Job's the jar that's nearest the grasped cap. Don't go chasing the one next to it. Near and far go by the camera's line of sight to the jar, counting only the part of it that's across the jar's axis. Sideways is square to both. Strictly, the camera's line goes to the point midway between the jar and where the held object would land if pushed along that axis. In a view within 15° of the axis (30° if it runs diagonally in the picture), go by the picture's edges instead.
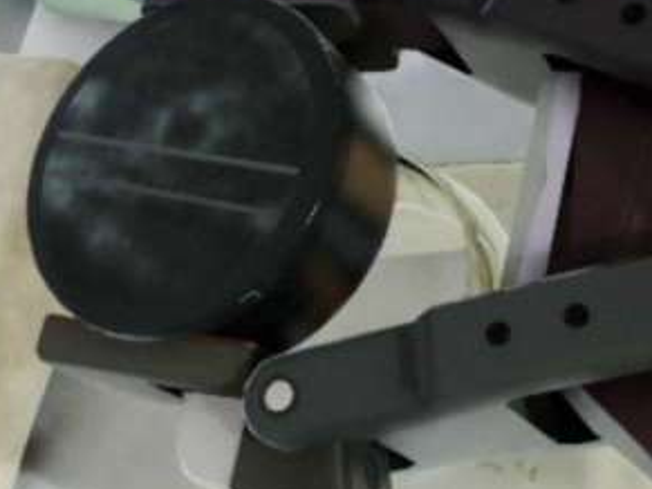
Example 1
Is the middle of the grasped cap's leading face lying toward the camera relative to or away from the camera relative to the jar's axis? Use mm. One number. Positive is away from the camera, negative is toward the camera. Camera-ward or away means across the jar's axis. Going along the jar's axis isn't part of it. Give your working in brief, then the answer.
Bottom at (238, 203), jar at (320, 275)
Gap along the axis ≈ 8.6 mm
Pushed straight on, it lands at (258, 225)
Its miss has a component of 78.8 px away from the camera
Scale that way ≈ 5.48 px/mm
Offset = 78.8 / 5.48 = 14.4 mm
So: 14.4

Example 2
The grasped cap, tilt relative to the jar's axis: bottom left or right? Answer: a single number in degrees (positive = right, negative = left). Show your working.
Bottom at (238, 203)
10 mm back along its center line: (204, 178)
If it were straight, that would be at (213, 176)
The difference has a component of 8.3 px left
At about 6.69 px/mm, that's 8.3 / 6.69 = 1.2 mm
Its top leans asin(1.2 / 10) = 7° that way, so its bottom points right
So: 7

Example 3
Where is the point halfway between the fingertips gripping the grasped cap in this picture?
(113, 180)

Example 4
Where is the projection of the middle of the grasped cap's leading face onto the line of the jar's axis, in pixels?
(301, 254)
